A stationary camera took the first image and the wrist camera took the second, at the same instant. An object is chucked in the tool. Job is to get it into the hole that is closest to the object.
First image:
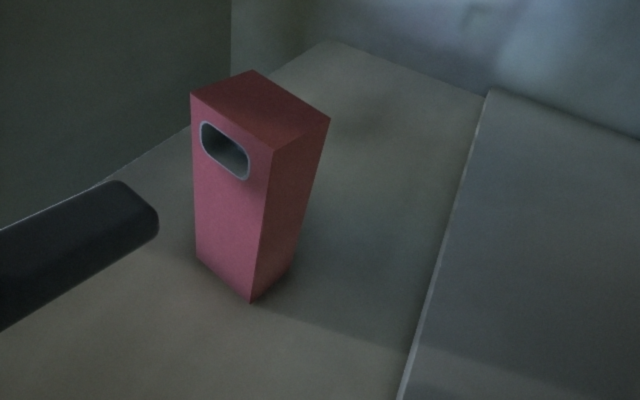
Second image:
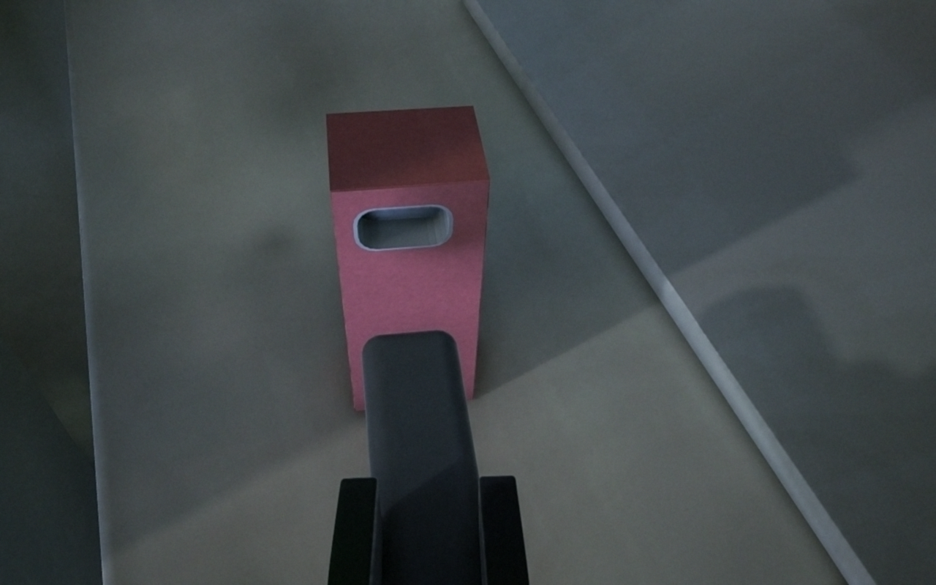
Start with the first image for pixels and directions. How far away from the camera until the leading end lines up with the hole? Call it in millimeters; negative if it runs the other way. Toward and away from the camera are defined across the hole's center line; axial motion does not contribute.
-6.7

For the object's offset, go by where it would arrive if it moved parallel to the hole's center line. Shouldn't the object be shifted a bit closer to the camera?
Yes

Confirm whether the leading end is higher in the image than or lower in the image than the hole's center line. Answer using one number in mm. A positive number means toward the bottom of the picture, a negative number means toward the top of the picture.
3.1

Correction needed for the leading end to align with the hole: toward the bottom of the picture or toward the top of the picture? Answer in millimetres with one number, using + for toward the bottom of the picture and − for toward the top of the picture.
-3.1

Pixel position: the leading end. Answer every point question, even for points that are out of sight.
x=142, y=203

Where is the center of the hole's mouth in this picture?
x=223, y=150

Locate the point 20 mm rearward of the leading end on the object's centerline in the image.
x=82, y=235

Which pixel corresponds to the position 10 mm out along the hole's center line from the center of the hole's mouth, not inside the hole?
x=202, y=161

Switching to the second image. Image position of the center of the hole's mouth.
x=403, y=228

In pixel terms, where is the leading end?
x=408, y=341

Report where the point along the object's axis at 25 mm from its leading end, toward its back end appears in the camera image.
x=418, y=425

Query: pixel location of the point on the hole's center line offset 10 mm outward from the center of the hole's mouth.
x=407, y=255

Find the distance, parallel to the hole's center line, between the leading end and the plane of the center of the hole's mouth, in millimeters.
33.2 mm

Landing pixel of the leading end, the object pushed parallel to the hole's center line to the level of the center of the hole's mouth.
x=396, y=246

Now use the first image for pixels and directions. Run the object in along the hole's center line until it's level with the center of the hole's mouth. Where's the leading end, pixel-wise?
x=219, y=162
